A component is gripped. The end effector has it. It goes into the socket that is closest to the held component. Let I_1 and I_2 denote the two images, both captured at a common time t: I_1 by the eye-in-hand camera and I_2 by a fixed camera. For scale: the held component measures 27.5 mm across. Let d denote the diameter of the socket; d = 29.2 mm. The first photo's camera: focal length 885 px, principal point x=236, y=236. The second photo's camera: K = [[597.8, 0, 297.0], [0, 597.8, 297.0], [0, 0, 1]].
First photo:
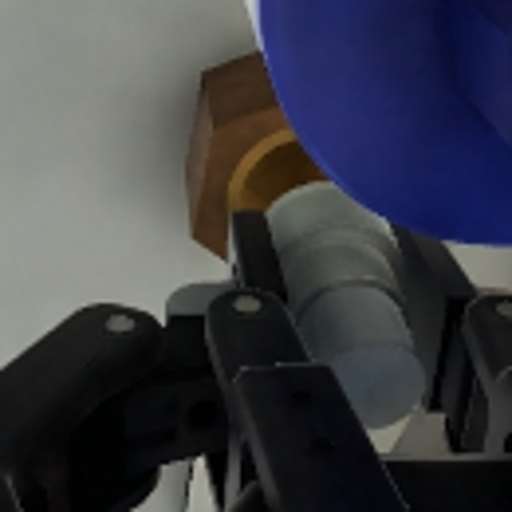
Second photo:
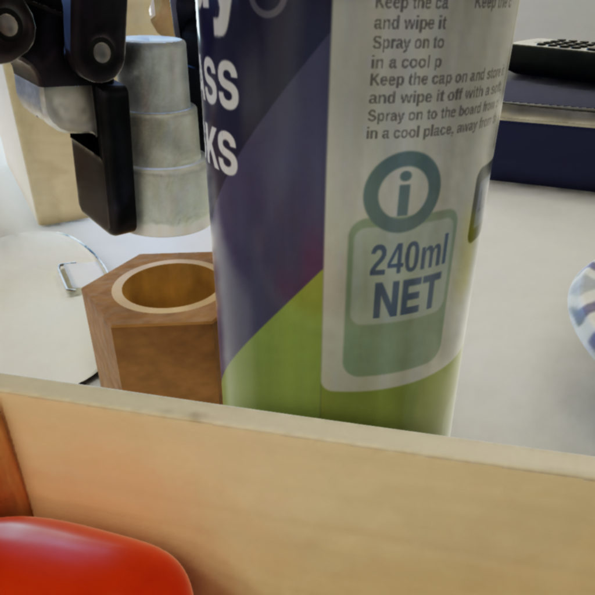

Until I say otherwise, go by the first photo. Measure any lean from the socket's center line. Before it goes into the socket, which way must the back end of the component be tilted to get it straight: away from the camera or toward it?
The back end must be tilted 2.7° away from the camera.

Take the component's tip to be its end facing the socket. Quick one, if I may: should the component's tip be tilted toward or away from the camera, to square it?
Toward
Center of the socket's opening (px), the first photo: x=305, y=199
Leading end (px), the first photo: x=320, y=244
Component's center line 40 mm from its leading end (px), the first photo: x=358, y=359
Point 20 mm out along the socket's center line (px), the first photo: x=321, y=244
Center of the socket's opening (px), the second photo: x=171, y=284
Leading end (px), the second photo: x=165, y=218
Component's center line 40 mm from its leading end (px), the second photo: x=155, y=68
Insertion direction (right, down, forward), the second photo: [0.00, 0.88, 0.48]
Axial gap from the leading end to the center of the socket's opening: 21 mm
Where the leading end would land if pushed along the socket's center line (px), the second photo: x=173, y=284
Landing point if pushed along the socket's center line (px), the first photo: x=304, y=197
